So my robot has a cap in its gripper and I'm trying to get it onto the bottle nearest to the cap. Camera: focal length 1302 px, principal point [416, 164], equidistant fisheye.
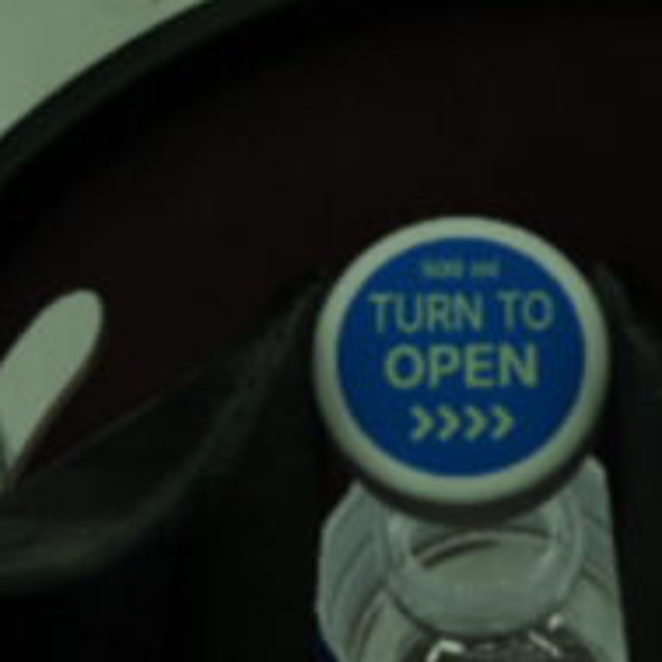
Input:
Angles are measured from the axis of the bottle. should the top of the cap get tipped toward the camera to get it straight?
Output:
no

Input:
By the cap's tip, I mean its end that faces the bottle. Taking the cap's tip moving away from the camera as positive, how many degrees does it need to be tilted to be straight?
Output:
-10°

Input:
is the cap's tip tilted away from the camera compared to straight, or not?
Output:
yes

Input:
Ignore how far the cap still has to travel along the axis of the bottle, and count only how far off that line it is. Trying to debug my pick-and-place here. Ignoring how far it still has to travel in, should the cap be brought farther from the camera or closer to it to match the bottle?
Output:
Closer

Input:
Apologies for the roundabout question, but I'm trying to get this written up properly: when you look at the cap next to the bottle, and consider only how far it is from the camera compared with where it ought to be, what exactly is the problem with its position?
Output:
It's too far from the camera
